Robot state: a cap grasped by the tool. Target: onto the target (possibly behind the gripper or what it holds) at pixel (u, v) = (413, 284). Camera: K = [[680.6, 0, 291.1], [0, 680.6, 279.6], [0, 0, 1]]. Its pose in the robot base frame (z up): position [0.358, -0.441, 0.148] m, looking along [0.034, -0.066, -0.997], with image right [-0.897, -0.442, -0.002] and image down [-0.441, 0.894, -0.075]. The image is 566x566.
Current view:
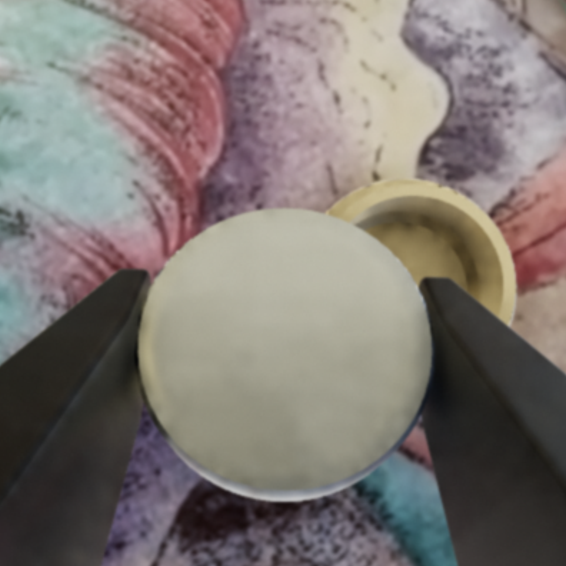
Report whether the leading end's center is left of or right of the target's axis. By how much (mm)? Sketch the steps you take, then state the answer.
Leading end at (284, 355), target at (413, 284)
Gap along the axis ≈ 16.2 mm
Pushed straight on, it lands at (285, 351)
Its miss has a component of 128.8 px left
Scale that way ≈ 6.07 px/mm
Offset = 128.8 / 6.07 = 21.2 mm
Answer: Left, 21.2 mm
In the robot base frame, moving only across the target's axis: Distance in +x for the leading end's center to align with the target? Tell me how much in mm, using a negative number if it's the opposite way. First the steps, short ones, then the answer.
Move right ≈ 21.2 mm, along [-0.90, -0.44, 0.00]
Move down in the image ≈ -11.1 mm, along [-0.44, 0.90, 0.00]
x: 21.2 × -0.9 + -11.1 × -0.44 = -14.2 mm
Answer: -14.2
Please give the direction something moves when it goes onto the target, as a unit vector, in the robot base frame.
[0.00, 0.00, -1.00]
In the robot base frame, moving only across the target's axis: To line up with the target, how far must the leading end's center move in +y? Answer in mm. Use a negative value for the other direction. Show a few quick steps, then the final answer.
Move right ≈ 21.2 mm, along [-0.90, -0.44, 0.00]
Move down in the image ≈ -11.1 mm, along [-0.44, 0.90, 0.00]
y: 21.2 × -0.44 + -11.1 × 0.9 = -19.3 mm
Answer: -19.3
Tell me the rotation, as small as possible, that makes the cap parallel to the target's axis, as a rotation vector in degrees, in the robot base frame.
[-17, -6, 0]
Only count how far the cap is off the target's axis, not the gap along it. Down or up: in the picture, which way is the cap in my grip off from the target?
down
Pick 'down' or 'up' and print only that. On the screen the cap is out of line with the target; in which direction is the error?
down
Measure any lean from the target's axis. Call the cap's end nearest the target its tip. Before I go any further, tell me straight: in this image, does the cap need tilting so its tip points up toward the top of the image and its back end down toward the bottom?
Yes
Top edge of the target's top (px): (412, 182)
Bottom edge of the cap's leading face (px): (285, 502)
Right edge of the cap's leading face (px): (423, 356)
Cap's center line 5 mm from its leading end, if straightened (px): (283, 356)
